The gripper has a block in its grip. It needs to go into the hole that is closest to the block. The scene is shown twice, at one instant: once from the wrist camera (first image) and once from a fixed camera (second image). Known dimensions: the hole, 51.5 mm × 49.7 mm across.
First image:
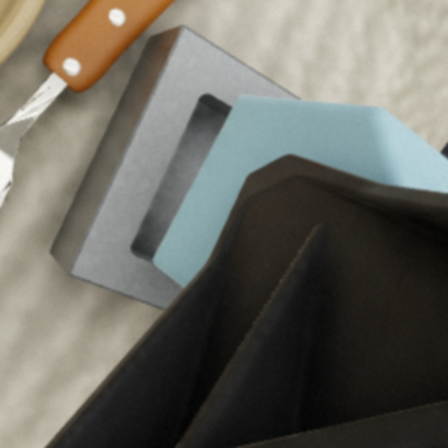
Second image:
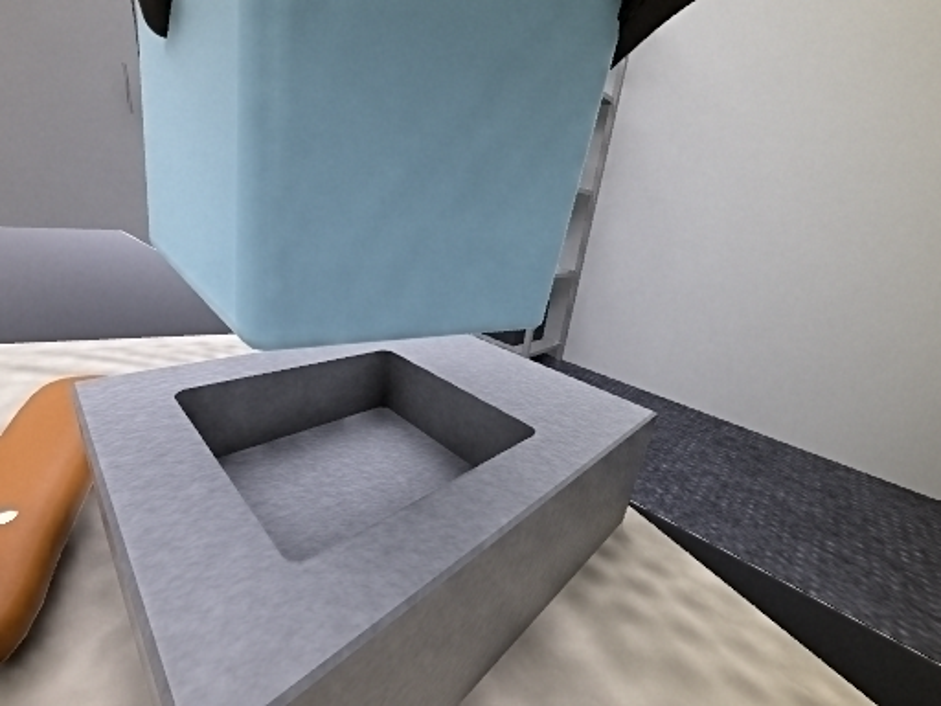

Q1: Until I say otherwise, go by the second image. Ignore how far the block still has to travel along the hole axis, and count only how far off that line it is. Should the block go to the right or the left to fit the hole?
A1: It should go to the right.
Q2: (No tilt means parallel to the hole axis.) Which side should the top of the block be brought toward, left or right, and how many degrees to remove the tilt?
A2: Left, 4.4°
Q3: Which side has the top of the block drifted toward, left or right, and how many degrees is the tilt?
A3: Right, 4.4°
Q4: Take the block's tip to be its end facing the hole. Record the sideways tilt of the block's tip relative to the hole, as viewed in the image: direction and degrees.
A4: Left, 4.4°
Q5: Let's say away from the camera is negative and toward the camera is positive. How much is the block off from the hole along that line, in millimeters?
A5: +2 mm
